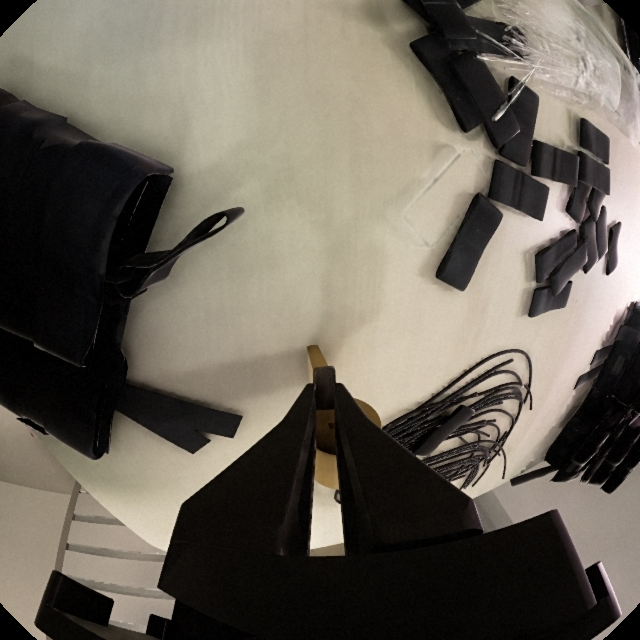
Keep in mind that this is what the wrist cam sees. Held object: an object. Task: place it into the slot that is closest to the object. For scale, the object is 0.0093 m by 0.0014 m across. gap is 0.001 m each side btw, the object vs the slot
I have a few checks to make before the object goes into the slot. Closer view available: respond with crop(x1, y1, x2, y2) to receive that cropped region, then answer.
crop(280, 350, 380, 450)
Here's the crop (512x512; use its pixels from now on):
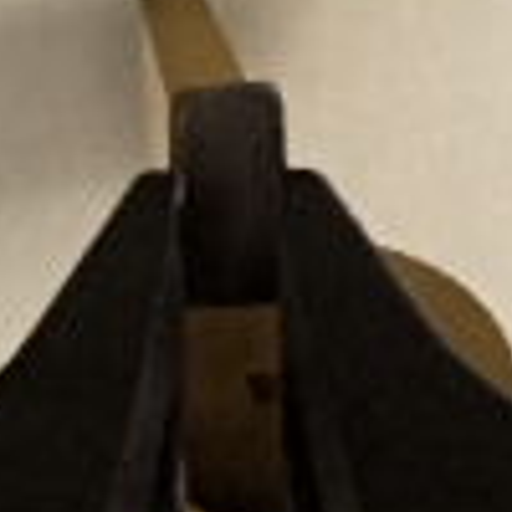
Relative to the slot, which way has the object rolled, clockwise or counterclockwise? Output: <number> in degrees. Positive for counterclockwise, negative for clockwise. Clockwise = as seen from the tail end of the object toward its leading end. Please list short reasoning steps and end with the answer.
Across its leading end, its midline runs from [172, 303] to [289, 298]
Matched to the slot, that would run from [173, 311] to [287, 291]
So it's rolled about 12° clockwise
So: -12
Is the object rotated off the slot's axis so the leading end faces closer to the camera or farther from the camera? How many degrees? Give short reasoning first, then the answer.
If it were straight, the object would be seen about 43° from end-on
It's seen about 50° from end-on
Its tail end leans 50 - 43 = 7° farther from the camera, so its leading end points closer to the camera
So: 7° closer
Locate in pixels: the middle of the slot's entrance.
[317, 376]
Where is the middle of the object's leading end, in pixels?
[230, 301]
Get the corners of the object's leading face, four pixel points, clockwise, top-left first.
[172, 298], [288, 292], [289, 304], [172, 309]
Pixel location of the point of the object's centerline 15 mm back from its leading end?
[224, 146]
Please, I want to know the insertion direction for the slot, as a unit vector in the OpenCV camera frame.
[0.03, 0.87, 0.49]
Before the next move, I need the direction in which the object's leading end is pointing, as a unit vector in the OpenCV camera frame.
[0.04, 0.92, 0.38]
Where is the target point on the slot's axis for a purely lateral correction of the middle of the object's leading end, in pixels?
[319, 316]
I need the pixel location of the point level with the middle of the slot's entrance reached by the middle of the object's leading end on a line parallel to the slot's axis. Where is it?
[232, 361]
